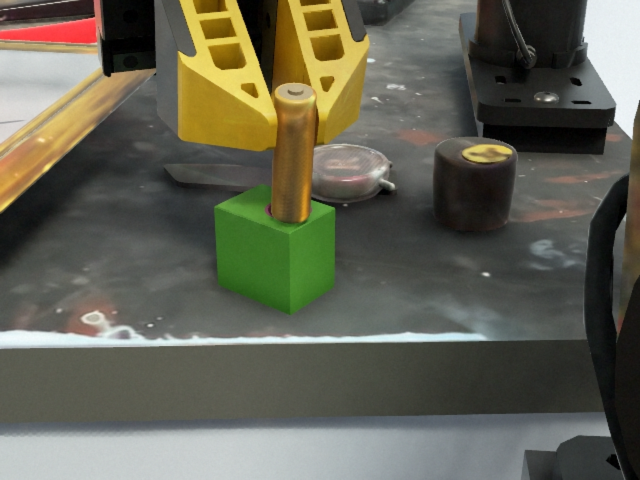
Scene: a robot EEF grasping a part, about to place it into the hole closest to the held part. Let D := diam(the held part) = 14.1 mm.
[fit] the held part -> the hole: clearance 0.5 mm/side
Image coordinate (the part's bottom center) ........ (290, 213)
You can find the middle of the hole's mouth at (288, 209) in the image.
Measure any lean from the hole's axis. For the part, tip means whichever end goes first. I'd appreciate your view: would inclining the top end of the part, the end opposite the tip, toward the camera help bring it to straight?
No
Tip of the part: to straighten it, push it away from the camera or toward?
Toward
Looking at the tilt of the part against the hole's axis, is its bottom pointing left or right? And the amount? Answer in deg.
left, 2°
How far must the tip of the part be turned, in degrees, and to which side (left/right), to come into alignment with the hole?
2 degrees, right
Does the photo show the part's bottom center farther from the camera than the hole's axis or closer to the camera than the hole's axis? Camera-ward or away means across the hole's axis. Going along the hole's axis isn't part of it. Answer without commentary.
closer
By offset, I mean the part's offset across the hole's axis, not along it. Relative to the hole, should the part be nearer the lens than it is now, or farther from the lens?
Farther
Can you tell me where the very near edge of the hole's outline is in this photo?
(288, 218)
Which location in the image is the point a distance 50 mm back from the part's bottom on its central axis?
(295, 89)
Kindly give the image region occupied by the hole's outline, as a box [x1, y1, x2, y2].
[267, 200, 308, 218]
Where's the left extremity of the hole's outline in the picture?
(267, 209)
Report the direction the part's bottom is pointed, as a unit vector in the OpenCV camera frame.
[-0.05, 0.80, 0.60]
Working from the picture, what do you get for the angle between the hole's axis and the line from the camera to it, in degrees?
65°
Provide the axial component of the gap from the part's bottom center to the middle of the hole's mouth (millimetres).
2.0 mm
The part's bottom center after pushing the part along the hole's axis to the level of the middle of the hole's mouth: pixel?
(290, 218)
